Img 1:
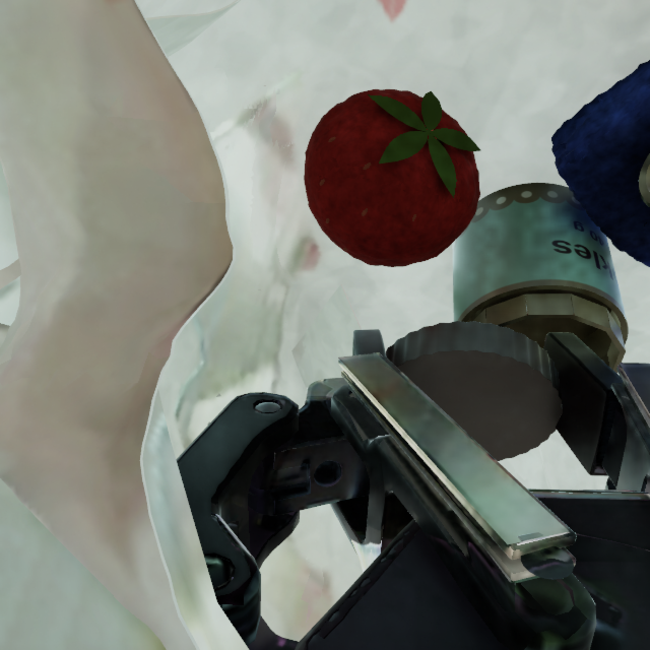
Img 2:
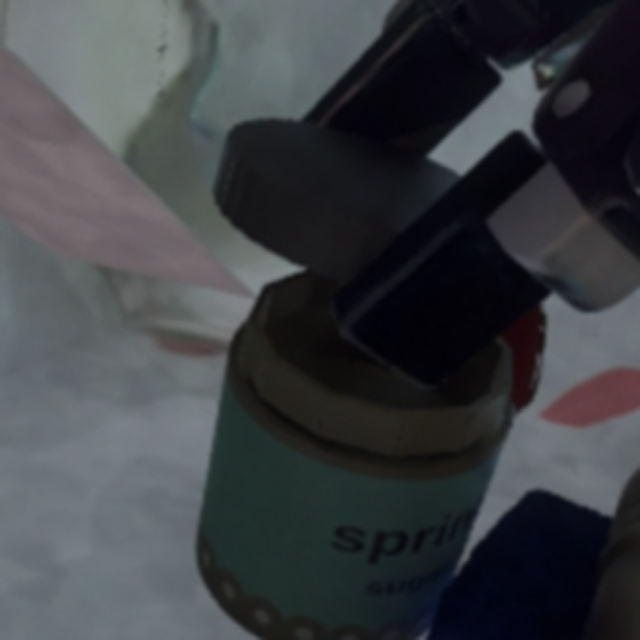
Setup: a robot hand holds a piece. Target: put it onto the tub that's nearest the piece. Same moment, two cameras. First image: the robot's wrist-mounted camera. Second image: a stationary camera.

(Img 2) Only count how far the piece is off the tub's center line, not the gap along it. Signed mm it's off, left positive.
9 mm

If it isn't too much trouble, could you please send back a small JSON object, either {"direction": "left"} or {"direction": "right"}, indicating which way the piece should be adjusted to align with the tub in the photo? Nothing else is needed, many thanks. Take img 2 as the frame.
{"direction": "right"}

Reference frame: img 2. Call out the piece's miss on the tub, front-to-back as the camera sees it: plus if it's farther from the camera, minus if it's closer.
+19 mm

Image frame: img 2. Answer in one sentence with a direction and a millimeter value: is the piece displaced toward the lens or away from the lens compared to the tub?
It is displaced 19 mm away from the lens.

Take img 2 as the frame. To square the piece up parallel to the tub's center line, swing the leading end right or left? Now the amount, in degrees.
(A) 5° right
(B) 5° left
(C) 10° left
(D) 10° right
A

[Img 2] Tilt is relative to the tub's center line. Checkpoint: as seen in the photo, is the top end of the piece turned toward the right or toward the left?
right

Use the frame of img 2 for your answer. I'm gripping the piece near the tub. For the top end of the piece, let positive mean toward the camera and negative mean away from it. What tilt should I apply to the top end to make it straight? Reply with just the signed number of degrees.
4

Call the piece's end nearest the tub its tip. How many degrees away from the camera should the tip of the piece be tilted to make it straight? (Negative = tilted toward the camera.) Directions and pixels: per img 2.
4°
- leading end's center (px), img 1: (463, 383)
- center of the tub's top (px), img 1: (540, 363)
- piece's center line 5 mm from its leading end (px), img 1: (463, 398)
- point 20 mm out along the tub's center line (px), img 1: (548, 427)
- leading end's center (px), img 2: (351, 227)
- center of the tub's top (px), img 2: (382, 332)
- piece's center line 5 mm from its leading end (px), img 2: (360, 200)
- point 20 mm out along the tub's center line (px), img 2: (413, 217)
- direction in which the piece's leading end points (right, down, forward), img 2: [-0.28, 0.85, 0.45]
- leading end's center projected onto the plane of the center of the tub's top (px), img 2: (342, 268)
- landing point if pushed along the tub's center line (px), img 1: (463, 360)

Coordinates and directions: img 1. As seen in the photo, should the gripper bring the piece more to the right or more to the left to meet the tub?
It should bring it more to the right.
